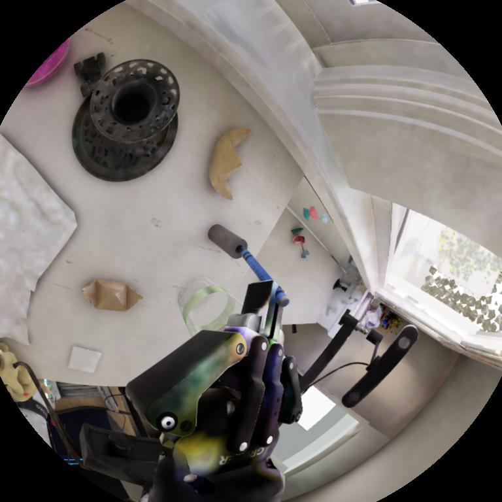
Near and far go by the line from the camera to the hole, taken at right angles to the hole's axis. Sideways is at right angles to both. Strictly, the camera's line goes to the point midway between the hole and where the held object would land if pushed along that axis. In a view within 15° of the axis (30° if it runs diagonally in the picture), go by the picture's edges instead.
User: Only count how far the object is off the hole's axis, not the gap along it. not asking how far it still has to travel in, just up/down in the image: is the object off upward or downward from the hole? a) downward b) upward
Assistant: b

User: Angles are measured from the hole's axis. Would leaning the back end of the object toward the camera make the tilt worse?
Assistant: Yes

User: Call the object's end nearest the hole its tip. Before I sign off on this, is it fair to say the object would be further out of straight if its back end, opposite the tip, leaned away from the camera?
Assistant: No

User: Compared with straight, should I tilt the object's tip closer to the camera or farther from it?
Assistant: Closer to the camera.

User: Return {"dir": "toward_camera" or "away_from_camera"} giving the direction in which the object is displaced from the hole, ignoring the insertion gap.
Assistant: {"dir": "toward_camera"}

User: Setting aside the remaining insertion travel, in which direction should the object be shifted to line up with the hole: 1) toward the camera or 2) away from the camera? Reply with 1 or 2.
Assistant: 2

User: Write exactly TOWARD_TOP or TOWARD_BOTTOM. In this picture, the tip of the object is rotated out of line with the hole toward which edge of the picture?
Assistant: TOWARD_TOP
